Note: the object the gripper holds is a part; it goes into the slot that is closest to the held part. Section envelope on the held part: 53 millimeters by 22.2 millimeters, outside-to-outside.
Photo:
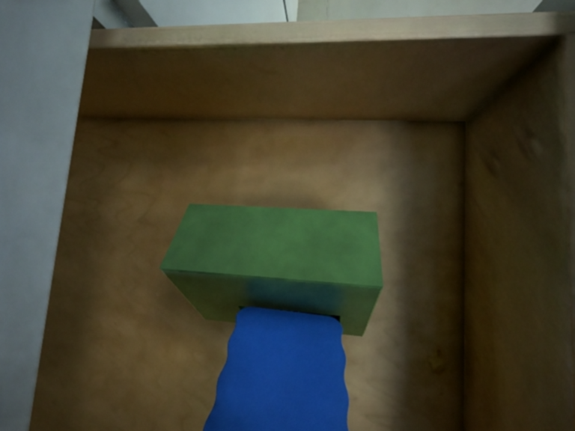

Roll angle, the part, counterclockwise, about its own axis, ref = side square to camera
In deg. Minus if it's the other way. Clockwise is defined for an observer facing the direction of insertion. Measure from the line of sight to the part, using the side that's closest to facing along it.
-1

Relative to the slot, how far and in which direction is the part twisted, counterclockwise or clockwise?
It's twisted 7° clockwise.

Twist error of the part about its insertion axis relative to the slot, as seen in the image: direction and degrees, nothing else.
clockwise 7°

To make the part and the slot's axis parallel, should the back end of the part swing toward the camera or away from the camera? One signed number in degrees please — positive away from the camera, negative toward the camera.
+18

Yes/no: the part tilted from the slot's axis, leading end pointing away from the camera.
yes

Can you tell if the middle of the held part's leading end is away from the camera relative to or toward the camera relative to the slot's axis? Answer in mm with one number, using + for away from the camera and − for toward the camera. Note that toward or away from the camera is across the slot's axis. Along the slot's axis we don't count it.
-5.6

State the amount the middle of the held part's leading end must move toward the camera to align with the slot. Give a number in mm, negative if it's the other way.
-5.6

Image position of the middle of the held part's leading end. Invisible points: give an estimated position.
[289, 323]

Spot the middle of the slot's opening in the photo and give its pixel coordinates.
[290, 318]

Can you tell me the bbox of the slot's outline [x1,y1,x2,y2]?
[237, 305, 342, 330]

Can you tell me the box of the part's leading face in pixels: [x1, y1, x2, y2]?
[245, 304, 337, 342]

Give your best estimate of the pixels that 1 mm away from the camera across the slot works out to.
0.6

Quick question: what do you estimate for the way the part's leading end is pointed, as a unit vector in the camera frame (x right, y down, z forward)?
[0.10, -0.55, 0.83]

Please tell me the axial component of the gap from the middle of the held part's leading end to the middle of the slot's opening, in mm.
4.6

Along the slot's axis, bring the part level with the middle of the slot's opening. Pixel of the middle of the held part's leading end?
[290, 315]
